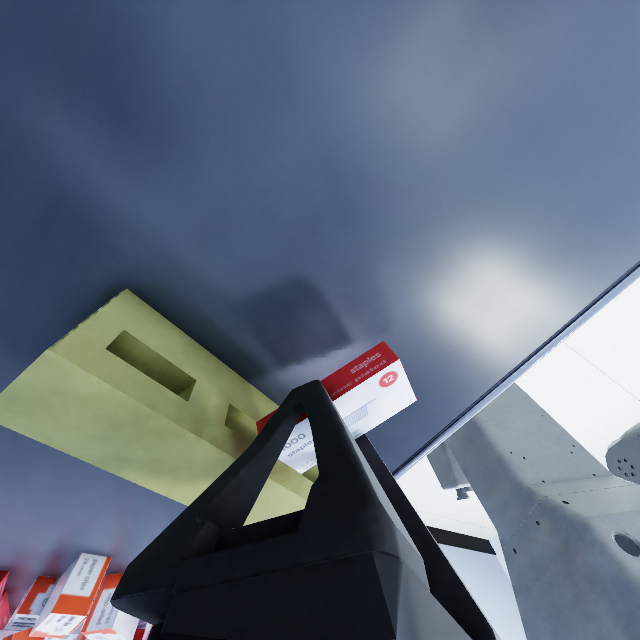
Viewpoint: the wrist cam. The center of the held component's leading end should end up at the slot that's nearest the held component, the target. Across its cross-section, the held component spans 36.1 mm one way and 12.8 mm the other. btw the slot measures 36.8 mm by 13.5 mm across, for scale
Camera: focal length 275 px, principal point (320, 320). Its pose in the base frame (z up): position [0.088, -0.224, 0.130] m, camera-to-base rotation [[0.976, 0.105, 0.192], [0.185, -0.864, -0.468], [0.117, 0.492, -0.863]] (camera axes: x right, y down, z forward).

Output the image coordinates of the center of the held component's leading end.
(279, 449)
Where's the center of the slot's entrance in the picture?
(254, 431)
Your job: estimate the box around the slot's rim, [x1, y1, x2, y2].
[224, 403, 278, 459]
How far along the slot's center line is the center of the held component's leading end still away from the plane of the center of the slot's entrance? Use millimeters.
12.0 mm
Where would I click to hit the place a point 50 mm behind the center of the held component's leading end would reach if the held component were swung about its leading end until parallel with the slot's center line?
(368, 394)
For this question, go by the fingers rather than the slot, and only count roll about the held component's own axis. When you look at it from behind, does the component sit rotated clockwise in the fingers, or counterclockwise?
counterclockwise
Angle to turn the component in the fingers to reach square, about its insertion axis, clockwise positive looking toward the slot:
+15°
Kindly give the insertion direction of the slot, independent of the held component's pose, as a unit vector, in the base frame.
[-0.67, -0.74, 0.00]
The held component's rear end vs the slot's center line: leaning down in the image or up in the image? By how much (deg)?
0°
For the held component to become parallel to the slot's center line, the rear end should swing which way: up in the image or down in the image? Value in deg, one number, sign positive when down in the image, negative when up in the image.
0
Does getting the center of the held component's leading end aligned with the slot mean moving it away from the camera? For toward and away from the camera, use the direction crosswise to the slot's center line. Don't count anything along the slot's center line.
Yes
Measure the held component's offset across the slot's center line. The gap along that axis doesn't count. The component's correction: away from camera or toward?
Away from the camera.
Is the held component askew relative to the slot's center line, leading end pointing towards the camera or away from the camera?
Towards
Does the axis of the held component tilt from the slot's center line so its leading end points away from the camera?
No
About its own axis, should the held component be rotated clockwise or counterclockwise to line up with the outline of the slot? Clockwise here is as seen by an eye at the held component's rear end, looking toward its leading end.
Clockwise
